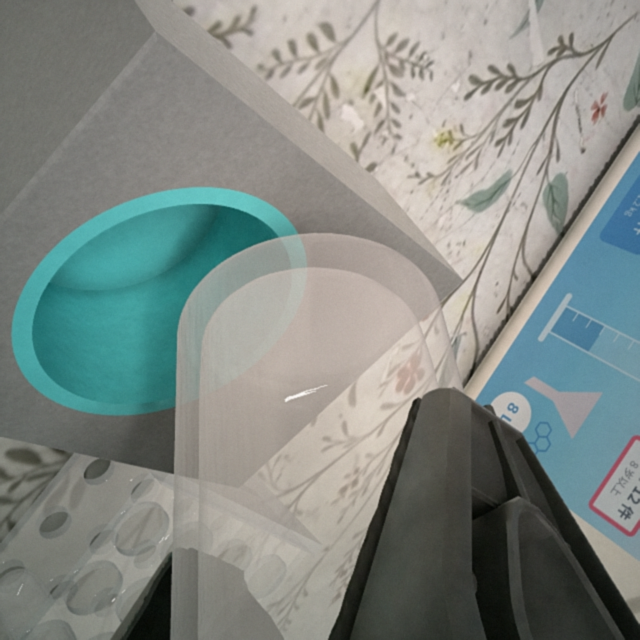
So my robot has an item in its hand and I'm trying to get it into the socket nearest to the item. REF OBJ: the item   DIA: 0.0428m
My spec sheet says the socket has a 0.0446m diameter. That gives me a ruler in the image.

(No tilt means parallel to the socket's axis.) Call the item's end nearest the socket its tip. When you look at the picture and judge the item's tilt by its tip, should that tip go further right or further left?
The tip should go further left.
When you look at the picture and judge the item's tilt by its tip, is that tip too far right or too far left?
The tip is too far right.
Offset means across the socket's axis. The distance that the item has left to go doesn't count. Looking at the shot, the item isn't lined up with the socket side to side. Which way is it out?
Right
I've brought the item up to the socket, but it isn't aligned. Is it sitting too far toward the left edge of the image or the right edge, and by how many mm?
The right edge, 19.9 mm
